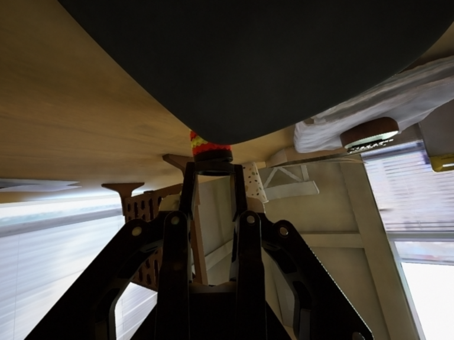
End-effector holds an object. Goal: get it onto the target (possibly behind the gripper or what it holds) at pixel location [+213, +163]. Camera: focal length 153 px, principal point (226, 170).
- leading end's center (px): (214, 165)
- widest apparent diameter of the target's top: 39 px
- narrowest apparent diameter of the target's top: 8 px
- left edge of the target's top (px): (194, 166)
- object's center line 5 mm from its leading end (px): (214, 171)
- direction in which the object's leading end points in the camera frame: [0.02, -0.98, 0.17]
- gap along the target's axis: 0.3 cm
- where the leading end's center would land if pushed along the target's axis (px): (213, 161)
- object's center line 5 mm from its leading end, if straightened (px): (215, 171)

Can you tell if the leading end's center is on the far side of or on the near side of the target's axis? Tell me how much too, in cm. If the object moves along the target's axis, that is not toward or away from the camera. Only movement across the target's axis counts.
Hard to tell from this view: probably between 1.9 cm to the near side and 0.2 cm to the near side. I'd look again from closer, or from another side.

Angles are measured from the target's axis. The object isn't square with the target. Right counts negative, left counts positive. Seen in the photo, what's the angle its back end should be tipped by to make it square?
-10.6°
